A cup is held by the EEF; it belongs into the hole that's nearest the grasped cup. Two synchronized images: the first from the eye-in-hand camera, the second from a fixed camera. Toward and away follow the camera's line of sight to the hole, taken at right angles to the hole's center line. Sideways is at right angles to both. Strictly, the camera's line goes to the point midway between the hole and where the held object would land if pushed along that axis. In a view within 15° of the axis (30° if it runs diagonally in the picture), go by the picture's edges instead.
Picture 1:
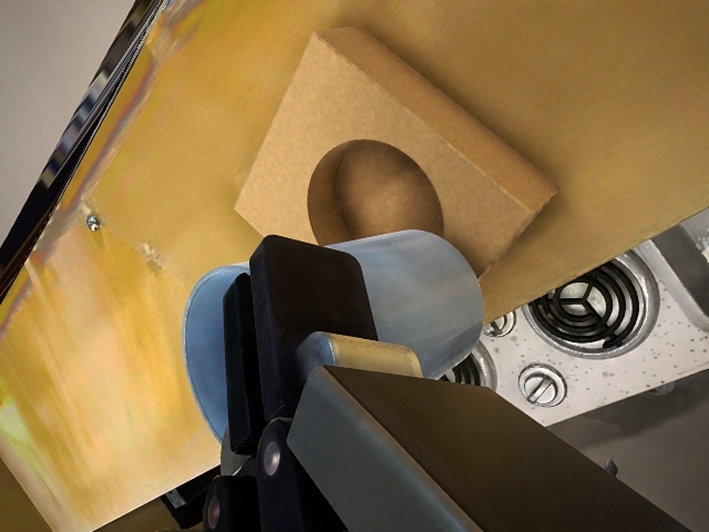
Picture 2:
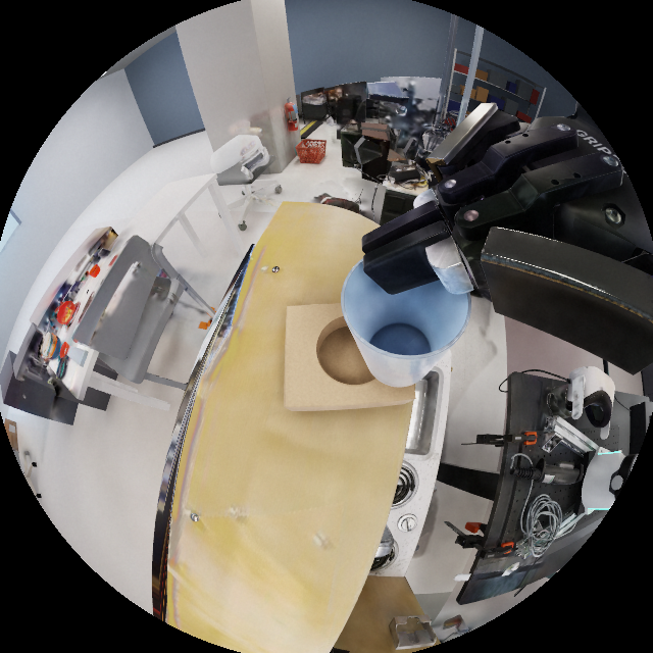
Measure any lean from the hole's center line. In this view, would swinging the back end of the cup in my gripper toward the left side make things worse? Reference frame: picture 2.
Yes
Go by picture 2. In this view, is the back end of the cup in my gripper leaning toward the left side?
Yes
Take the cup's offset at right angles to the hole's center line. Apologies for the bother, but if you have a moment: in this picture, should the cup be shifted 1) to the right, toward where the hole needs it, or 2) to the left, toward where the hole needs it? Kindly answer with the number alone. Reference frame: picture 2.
2
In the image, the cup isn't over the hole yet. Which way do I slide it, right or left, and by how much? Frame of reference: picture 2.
Left, 27 mm
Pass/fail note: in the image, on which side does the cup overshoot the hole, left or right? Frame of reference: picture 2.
Right
